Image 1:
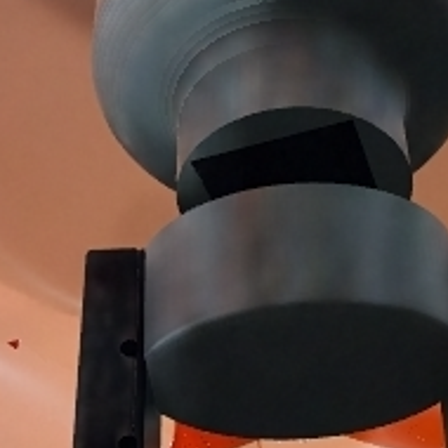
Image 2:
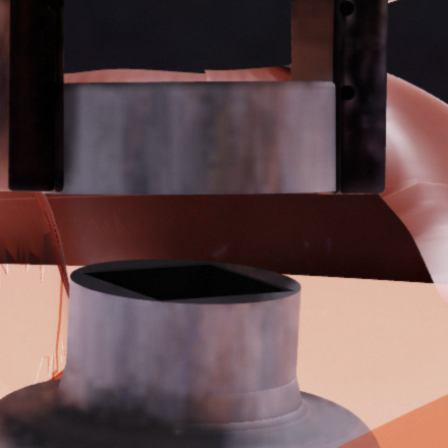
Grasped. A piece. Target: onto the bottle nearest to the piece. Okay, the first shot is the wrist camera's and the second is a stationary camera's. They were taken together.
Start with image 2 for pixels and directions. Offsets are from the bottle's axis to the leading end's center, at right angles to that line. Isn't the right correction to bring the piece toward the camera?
Yes

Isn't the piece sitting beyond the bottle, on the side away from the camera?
Yes
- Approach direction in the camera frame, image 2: [-0.04, 0.98, 0.20]
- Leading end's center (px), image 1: [297, 273]
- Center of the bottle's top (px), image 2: [185, 280]
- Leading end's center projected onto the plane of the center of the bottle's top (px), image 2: [184, 278]

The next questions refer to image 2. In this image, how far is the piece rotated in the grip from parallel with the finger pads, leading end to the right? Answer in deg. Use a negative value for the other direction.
1
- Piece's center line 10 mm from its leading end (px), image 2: [188, 116]
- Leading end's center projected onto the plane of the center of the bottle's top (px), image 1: [292, 204]
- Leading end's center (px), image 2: [188, 191]

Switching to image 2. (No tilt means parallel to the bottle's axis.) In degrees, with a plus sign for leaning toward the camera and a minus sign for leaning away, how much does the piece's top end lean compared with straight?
-9°

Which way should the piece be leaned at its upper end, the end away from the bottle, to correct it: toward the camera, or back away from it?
Toward the camera
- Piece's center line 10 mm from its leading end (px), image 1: [303, 346]
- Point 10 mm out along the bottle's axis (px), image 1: [299, 254]
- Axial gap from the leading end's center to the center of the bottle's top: 12 mm
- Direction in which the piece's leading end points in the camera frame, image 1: [-0.06, -0.85, 0.52]
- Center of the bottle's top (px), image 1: [295, 196]

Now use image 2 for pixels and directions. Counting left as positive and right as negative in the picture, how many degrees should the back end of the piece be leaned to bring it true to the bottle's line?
-3°

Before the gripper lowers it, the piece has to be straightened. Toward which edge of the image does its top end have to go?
Right
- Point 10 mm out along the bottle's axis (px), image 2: [188, 206]

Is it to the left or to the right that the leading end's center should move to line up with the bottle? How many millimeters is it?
0 mm

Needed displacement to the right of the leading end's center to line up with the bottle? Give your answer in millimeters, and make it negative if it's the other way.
0

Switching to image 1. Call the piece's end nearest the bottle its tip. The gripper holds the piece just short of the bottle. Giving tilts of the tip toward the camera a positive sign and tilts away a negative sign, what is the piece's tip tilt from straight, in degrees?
+9°

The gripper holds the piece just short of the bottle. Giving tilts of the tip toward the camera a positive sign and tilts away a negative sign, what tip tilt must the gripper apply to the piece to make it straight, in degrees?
-9°
